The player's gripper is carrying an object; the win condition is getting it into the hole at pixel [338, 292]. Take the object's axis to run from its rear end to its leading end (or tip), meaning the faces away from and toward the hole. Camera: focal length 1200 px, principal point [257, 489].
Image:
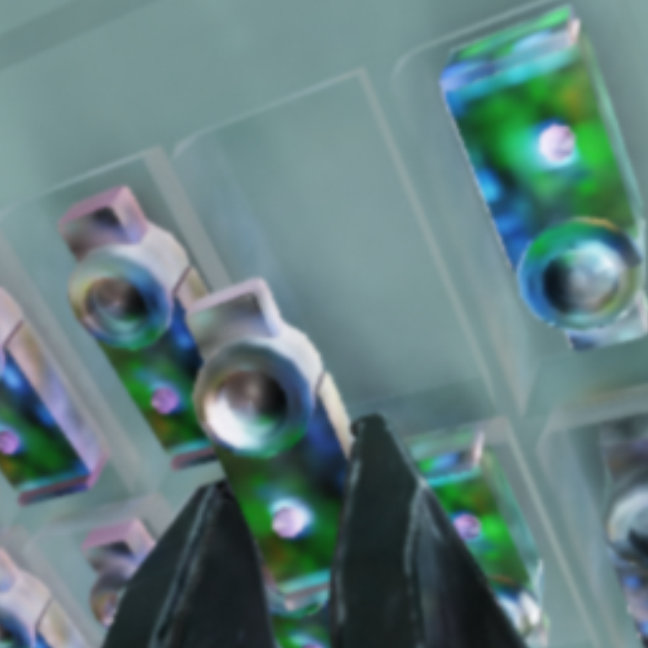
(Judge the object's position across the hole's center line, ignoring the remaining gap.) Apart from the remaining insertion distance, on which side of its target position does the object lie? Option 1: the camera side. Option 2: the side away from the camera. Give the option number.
2
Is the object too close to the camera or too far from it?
Too far
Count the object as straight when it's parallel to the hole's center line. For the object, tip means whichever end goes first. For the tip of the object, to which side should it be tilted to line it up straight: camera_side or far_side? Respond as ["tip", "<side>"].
["tip", "camera_side"]
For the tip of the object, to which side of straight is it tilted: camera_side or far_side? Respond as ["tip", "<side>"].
["tip", "far_side"]
